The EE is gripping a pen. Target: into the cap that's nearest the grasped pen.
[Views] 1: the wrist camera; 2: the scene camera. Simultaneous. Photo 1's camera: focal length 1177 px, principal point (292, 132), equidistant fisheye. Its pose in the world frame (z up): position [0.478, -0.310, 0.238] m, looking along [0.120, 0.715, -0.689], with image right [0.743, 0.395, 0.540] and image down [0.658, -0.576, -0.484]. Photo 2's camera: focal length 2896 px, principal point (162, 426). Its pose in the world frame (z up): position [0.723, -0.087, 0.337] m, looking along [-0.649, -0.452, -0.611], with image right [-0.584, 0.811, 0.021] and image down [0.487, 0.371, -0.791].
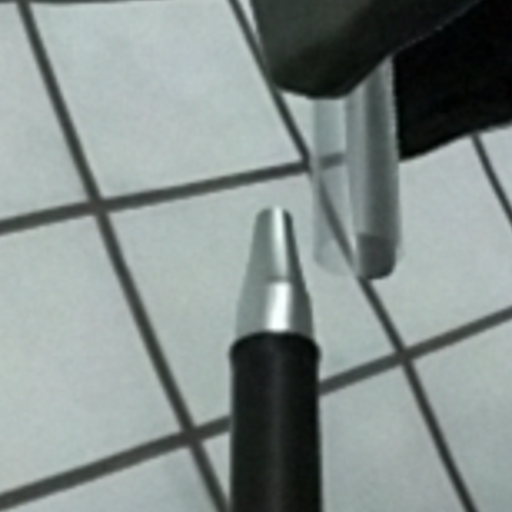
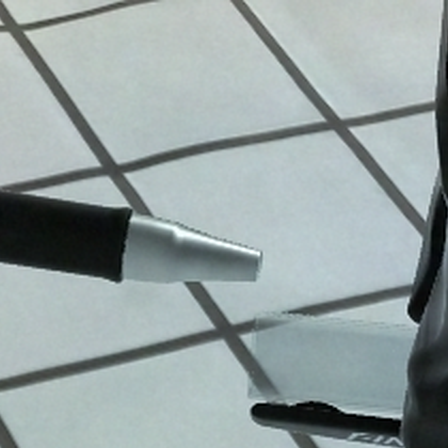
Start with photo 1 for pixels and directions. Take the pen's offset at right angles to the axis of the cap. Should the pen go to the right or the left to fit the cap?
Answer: It should go to the right.
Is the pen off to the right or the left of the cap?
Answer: It's off to the left.
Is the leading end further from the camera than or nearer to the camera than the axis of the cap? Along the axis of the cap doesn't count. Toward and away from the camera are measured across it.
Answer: nearer
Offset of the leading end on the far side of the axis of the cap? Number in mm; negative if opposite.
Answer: -10
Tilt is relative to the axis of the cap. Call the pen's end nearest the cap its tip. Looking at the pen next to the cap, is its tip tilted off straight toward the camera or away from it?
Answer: Its tip is tilted off away from the camera.
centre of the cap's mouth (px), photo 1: (358, 256)
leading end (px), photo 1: (273, 215)
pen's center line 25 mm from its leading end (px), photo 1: (275, 446)
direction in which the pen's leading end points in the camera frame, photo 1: [-0.02, -0.78, 0.62]
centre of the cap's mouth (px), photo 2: (252, 354)
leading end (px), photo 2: (261, 266)
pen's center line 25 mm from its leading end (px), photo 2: (42, 233)
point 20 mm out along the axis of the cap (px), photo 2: (72, 337)
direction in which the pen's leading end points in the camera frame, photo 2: [0.99, 0.16, -0.07]
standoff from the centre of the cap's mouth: 0 mm
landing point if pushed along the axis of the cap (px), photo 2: (265, 266)
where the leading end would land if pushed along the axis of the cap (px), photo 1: (273, 211)
